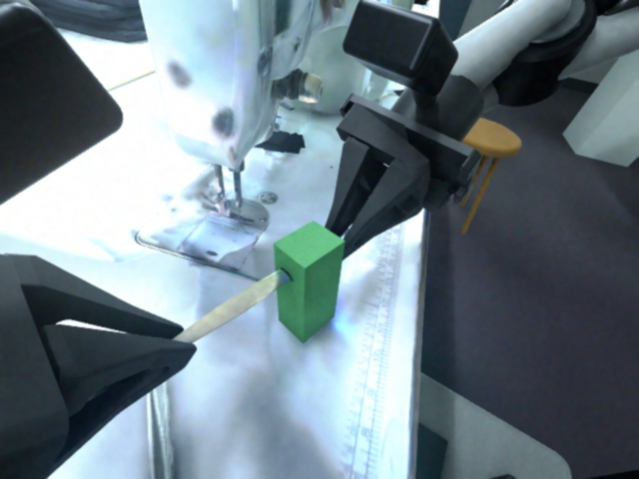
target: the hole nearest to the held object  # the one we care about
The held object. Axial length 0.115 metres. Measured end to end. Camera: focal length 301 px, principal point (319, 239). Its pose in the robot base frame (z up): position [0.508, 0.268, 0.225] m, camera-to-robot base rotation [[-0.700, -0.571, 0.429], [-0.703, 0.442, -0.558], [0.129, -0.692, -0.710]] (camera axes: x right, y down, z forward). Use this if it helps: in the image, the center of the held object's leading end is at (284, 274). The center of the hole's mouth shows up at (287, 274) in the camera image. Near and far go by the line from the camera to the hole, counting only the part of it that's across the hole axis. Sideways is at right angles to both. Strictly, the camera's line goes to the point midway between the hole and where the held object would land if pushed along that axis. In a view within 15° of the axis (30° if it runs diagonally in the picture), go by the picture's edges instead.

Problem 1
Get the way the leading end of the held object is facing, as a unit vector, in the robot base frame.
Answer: [-0.01, -1.00, 0.00]

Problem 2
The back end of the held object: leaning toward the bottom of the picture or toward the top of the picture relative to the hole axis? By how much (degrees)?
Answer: 0°

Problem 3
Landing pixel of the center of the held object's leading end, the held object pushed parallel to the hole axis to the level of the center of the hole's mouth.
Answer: (288, 272)

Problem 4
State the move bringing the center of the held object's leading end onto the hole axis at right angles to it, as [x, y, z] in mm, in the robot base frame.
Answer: [0.6, 0.0, -3.3]

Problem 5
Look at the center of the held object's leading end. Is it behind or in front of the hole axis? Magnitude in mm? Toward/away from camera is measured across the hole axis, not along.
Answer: in front, 3.2 mm

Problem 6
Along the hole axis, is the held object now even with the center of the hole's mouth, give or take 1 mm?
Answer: no

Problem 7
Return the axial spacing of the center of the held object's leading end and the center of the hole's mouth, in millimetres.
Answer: 2.7 mm
